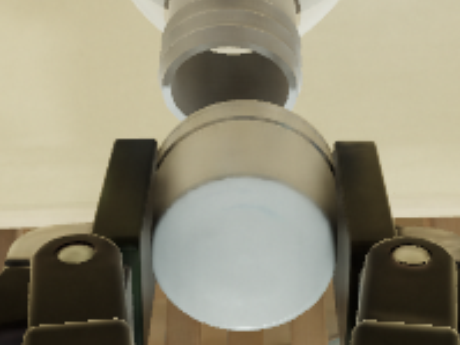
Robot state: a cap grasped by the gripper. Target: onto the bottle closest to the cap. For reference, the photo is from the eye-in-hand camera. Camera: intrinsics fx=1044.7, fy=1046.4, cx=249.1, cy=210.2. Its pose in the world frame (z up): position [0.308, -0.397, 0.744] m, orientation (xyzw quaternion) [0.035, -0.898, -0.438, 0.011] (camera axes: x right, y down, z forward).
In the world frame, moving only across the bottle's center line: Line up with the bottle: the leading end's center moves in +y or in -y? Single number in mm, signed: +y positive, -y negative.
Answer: -3.0
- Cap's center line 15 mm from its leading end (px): (244, 229)
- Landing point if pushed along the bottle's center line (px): (246, 103)
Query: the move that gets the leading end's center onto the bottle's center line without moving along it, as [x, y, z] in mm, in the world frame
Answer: [3.3, -3.0, 0.0]
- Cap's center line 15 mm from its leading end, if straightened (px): (243, 254)
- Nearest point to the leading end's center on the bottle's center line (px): (227, 172)
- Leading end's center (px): (245, 184)
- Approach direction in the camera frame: [0.01, -0.79, 0.62]
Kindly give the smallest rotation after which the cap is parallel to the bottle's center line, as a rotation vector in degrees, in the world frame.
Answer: [-21, -1, 0]
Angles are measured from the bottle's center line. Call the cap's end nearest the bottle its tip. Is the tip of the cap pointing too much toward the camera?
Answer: No
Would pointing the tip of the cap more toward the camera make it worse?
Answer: No
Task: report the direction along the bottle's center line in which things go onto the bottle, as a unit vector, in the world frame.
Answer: [0.00, 0.00, -1.00]
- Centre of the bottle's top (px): (229, 91)
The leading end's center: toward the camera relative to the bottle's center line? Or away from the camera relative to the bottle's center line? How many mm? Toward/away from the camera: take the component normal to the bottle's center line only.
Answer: 3.1 mm away
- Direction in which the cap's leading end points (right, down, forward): [0.01, -0.51, 0.86]
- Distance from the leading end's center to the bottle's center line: 4.4 mm
